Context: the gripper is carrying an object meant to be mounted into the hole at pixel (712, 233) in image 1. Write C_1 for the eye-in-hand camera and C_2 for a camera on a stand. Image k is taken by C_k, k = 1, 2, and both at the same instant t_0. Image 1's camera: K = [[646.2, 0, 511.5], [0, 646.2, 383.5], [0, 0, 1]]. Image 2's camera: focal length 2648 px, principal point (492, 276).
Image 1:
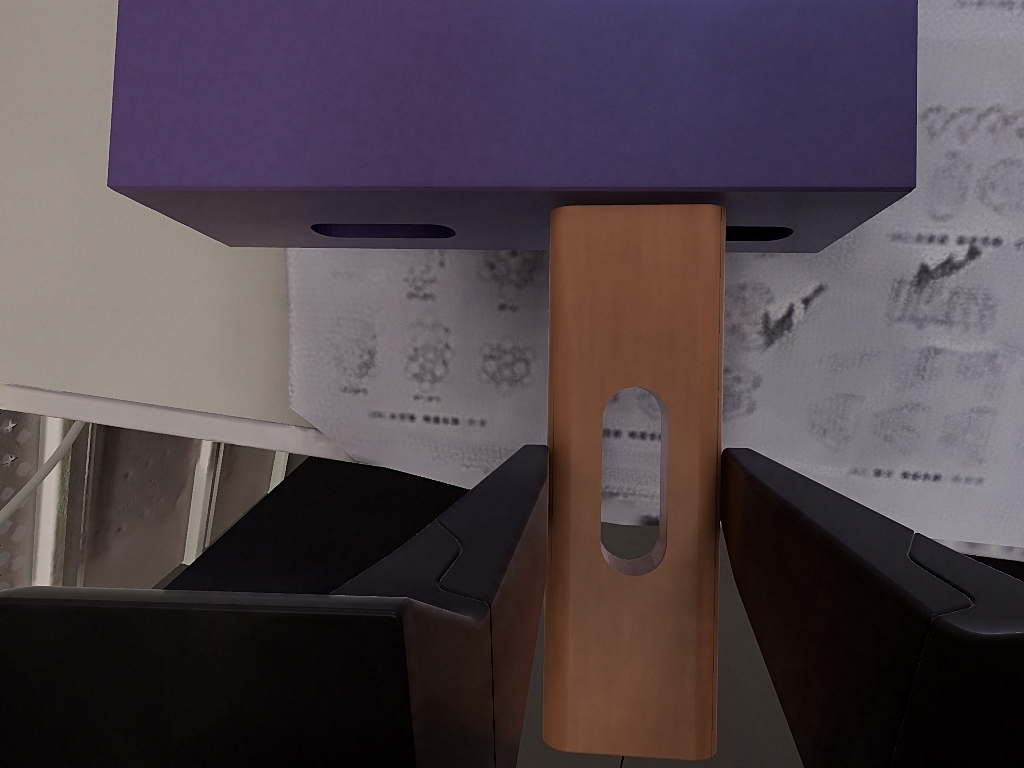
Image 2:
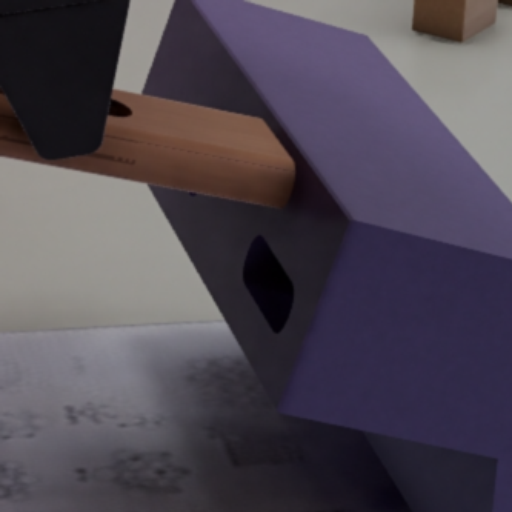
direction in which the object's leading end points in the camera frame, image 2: [0.89, 0.16, 0.44]
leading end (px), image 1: (636, 212)
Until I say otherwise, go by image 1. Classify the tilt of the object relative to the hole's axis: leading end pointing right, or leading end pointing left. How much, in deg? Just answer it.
left, 0.4 degrees
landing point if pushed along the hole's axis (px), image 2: (277, 164)
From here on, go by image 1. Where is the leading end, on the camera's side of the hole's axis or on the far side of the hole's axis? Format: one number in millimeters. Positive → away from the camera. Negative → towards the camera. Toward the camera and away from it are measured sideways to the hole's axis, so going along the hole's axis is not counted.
-20.1
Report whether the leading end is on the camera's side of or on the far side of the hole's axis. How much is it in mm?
camera's side, 20.1 mm
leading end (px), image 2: (270, 162)
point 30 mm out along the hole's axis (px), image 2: (117, 248)
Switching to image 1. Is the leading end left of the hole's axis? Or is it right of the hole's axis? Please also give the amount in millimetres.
left, 13.3 mm
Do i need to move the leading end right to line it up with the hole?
yes
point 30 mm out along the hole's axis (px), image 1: (708, 389)
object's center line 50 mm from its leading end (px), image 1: (631, 509)
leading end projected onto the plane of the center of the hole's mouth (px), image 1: (636, 203)
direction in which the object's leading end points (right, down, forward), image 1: [0.01, -1.00, -0.01]
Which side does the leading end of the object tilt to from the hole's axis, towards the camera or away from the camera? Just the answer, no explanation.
towards
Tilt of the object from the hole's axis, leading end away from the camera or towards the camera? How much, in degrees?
towards, 3.1 degrees
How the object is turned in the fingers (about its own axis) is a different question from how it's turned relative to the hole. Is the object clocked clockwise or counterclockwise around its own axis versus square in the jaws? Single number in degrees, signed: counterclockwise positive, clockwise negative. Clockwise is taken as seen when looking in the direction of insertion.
1.8
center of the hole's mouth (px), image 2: (267, 283)
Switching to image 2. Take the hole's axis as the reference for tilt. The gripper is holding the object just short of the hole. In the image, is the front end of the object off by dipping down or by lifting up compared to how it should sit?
up
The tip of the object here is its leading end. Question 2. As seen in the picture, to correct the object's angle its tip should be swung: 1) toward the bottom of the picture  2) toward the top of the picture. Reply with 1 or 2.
1
